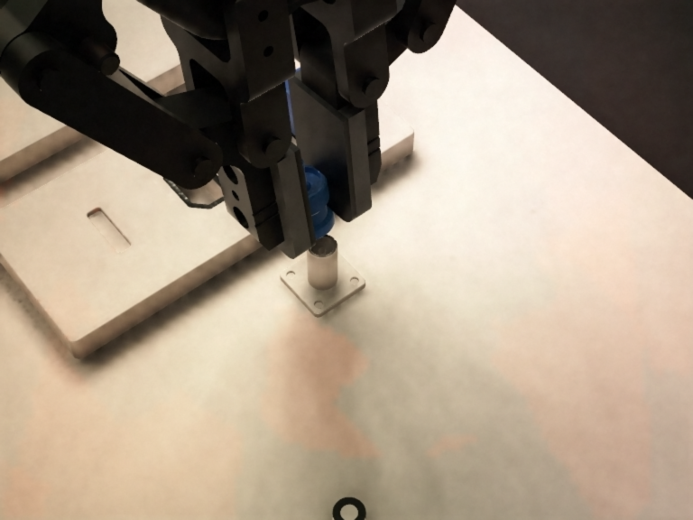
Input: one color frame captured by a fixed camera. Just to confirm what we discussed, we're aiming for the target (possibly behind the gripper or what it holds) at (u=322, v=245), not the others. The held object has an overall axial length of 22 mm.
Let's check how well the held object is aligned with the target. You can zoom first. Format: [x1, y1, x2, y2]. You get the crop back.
[280, 170, 380, 270]
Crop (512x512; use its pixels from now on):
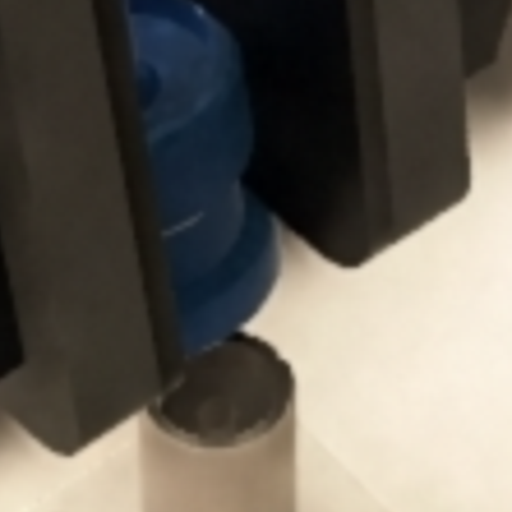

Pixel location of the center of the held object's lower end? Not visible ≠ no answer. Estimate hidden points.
(147, 277)

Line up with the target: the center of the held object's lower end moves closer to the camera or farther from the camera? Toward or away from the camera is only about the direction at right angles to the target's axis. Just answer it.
Closer

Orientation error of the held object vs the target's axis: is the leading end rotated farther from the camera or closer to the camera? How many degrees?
Closer, 8°

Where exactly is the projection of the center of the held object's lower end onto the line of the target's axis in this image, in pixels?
(216, 368)

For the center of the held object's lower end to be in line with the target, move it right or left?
Right

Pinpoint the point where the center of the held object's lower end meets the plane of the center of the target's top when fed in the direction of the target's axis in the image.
(148, 297)

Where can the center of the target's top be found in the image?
(216, 388)

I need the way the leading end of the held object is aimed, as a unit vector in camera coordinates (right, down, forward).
[0.12, 0.68, 0.73]

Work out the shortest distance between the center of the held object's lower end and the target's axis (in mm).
6.8 mm
